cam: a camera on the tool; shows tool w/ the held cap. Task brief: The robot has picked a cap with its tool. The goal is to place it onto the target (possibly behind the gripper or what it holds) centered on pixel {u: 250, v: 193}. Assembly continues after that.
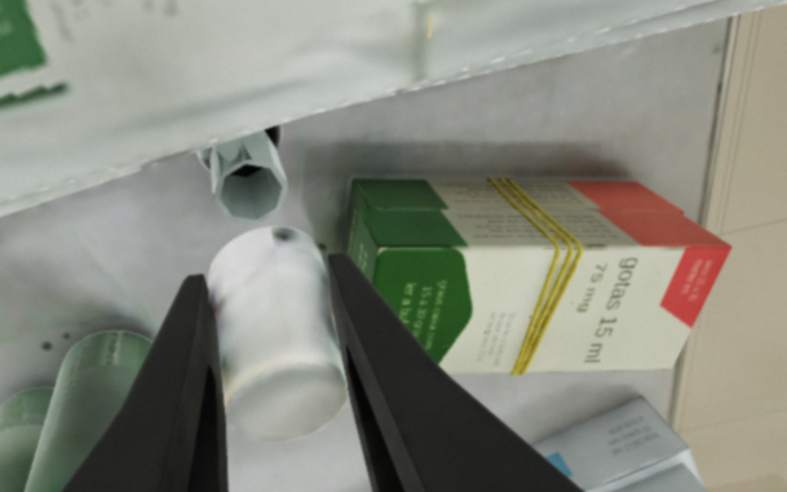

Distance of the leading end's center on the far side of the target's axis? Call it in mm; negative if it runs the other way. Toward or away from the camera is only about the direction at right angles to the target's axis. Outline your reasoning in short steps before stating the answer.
Leading end at x=264, y=270, target at x=250, y=193
Gap along the axis ≈ 27.6 mm
Pushed straight on, it lands at x=251, y=201
Its miss has a component of 7.8 px further from the camera
Scale that way ≈ 3.84 px/mm
Offset = 7.8 / 3.84 = 2.0 mm
=> 2.0
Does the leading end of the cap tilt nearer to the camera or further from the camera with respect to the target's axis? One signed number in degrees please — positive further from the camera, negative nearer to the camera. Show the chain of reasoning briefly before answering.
If it were straight, the cap would be seen about 36° from end-on
It's seen about 41° from end-on
Its rear end leans 41 - 36 = 5° further from the camera, so its leading end points nearer to the camera
=> -5
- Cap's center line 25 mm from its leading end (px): x=282, y=380
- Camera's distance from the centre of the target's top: 13.0 cm
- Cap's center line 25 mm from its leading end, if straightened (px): x=282, y=368
